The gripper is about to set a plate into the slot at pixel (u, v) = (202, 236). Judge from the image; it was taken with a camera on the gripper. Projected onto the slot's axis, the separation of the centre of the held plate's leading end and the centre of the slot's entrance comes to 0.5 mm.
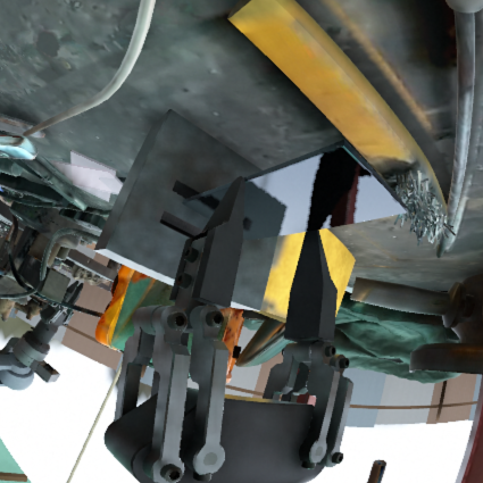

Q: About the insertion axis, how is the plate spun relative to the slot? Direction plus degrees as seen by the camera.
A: CW 2°
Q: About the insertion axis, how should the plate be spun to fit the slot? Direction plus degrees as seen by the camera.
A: CCW 2°
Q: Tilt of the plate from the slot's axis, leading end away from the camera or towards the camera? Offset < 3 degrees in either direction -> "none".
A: none
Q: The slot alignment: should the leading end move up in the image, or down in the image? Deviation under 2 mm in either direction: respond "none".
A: down
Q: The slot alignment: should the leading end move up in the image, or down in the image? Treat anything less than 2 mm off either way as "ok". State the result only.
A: down
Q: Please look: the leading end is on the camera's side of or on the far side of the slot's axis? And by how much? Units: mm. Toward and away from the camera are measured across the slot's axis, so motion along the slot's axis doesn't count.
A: 11.9 mm to the far side
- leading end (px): [216, 221]
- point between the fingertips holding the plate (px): [279, 202]
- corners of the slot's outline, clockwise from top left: [164, 210], [239, 248], [236, 259], [159, 222]
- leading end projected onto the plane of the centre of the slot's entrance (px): [215, 221]
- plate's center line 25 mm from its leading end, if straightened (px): [241, 215]
